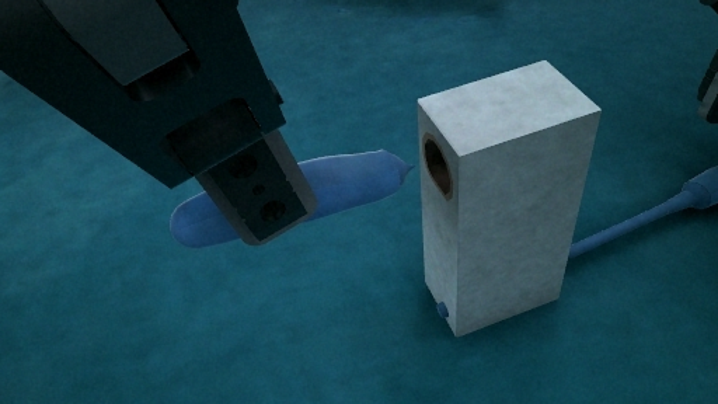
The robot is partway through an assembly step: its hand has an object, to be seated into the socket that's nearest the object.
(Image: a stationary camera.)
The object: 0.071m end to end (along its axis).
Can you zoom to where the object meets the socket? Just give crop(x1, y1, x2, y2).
crop(270, 50, 480, 260)
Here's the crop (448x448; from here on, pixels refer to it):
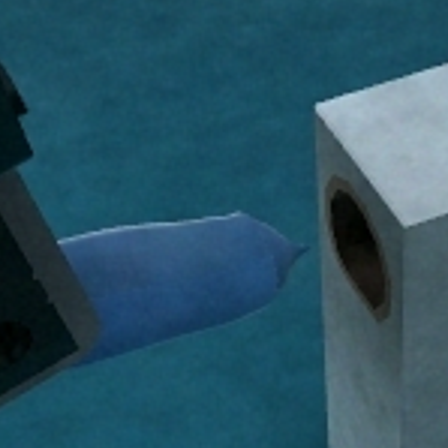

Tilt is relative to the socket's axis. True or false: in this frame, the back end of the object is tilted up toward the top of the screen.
True

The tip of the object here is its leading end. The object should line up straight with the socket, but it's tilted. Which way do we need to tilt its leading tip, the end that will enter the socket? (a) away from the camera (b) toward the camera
b

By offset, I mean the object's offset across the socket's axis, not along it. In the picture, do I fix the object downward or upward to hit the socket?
Fix it downward in the picture.

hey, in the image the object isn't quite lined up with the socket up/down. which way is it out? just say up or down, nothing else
up

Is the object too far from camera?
No

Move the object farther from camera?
Yes

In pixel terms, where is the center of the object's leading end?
[311, 246]

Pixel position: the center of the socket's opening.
[357, 250]

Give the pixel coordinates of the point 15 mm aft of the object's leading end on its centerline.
[209, 271]

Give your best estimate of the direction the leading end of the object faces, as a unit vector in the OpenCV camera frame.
[0.94, -0.23, 0.25]

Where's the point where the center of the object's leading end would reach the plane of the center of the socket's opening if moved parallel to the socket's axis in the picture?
[359, 231]
